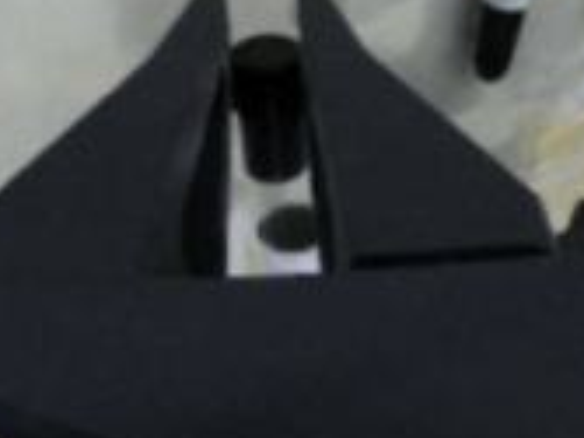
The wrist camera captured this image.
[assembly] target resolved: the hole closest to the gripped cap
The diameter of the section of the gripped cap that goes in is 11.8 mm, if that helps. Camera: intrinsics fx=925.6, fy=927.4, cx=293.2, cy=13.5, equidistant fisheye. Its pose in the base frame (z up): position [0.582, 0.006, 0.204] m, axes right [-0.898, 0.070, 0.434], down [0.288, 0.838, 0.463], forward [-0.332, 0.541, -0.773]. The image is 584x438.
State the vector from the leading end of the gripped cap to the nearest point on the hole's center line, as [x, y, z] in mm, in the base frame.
[-2.0, 0.0, 0.6]

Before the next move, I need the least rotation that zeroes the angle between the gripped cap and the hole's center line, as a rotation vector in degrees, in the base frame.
[-5, 0, 2]

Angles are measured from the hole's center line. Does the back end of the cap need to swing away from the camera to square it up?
No

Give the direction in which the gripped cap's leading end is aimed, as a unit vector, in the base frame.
[0.04, 1.00, 0.08]

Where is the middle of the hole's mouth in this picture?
[293, 226]

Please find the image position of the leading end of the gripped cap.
[276, 165]

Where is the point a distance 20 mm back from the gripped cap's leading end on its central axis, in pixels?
[267, 70]

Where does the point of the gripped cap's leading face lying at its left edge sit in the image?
[243, 168]

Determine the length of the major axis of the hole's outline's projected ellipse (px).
63 px

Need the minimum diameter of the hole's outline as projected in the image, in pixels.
45 px

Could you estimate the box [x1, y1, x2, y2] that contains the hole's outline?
[262, 204, 325, 250]

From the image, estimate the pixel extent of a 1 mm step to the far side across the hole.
3.7

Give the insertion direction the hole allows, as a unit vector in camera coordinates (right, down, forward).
[0.07, 0.84, 0.54]

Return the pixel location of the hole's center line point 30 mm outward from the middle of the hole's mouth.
[281, 105]

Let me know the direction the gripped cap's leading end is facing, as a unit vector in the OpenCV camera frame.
[0.07, 0.88, 0.46]

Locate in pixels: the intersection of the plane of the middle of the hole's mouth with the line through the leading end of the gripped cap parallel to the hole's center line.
[283, 228]
